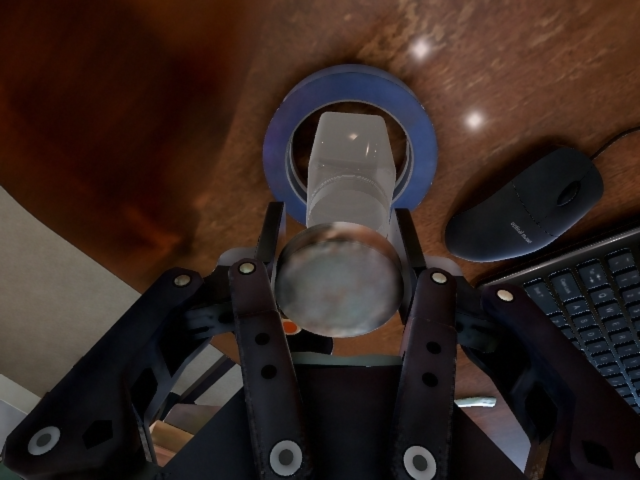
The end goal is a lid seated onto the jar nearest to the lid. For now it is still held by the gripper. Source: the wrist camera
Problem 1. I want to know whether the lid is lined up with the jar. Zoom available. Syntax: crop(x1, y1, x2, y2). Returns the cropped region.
crop(230, 130, 470, 370)
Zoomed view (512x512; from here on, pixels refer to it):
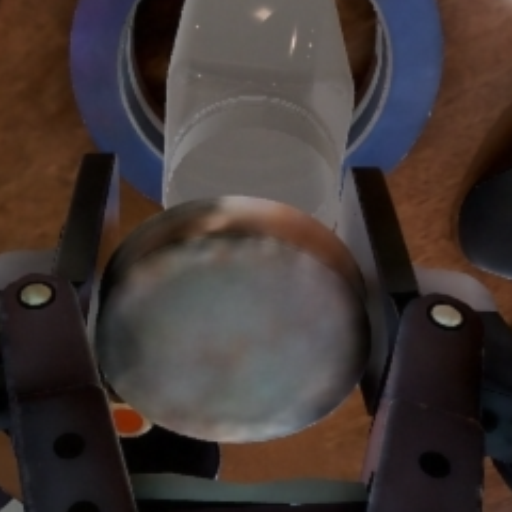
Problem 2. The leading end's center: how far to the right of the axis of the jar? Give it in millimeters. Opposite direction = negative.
-3.3
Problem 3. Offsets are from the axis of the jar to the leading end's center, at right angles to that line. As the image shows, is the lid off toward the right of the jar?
No
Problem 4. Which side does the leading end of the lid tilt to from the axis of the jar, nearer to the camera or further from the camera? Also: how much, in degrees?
Further, 0.7 deg
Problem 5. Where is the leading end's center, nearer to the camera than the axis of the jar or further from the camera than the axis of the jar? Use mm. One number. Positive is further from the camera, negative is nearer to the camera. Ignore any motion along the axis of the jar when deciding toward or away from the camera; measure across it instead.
-2.7
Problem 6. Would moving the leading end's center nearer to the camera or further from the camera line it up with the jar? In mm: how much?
Further, 2.7 mm
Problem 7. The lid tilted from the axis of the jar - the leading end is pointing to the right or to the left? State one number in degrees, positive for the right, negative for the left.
-0.9
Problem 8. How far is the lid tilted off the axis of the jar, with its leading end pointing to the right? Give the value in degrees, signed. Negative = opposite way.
-0.9
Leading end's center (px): (231, 308)
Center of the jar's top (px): (252, 206)
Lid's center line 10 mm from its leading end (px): (230, 348)
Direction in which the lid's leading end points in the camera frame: [0.06, -0.56, 0.83]
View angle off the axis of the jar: 32.5 deg
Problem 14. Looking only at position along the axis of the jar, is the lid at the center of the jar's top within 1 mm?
No
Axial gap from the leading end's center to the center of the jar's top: 36.6 mm
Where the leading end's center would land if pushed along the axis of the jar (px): (237, 195)
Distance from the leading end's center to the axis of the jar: 4.2 mm
